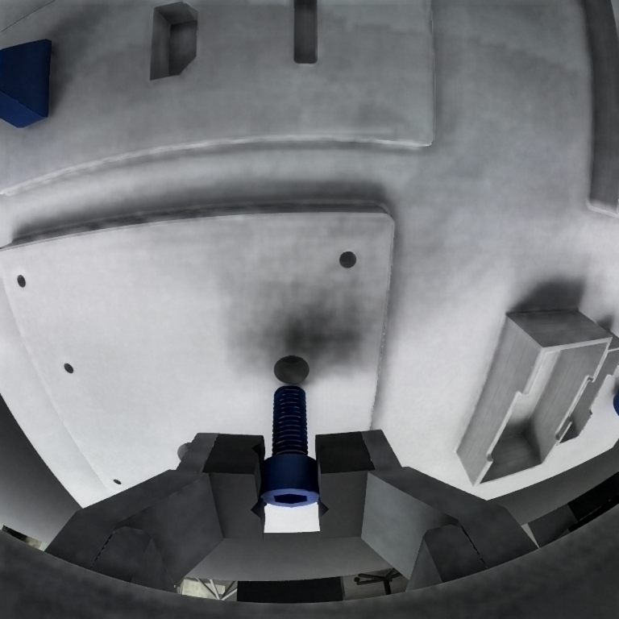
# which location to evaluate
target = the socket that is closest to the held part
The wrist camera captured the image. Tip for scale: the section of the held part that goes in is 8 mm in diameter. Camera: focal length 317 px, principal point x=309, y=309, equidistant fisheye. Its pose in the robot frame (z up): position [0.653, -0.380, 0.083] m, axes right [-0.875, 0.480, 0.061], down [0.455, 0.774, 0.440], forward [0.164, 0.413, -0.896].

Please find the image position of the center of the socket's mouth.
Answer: x=291, y=370
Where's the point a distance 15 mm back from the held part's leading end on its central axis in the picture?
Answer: x=290, y=445
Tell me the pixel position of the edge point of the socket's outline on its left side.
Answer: x=274, y=370
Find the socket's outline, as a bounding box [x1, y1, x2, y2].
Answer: [274, 356, 308, 383]
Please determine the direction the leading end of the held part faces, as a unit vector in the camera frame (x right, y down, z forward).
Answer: [-0.04, -0.61, 0.79]
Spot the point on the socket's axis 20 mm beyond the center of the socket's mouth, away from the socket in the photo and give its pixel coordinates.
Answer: x=293, y=427
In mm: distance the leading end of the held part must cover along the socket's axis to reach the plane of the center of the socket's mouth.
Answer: 3.6 mm
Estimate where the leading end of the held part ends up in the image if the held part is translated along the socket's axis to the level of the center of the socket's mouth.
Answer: x=289, y=384
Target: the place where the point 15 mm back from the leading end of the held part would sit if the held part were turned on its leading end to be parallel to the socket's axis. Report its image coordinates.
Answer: x=290, y=437
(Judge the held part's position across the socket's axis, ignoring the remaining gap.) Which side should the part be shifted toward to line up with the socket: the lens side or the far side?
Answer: the lens side
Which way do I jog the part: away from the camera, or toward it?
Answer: toward
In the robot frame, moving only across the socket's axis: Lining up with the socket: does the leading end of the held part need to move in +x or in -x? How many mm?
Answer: 2.9 mm -x
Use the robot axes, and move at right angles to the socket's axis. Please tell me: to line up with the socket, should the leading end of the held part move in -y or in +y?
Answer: -y
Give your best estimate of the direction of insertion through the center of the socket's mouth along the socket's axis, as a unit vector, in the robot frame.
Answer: [0.00, 0.00, -1.00]
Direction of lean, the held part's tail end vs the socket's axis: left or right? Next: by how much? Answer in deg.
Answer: 1 deg left
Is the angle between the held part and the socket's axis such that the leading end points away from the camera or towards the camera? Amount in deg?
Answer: 11 deg towards
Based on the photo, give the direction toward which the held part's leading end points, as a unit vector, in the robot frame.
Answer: [-0.11, -0.16, -0.98]
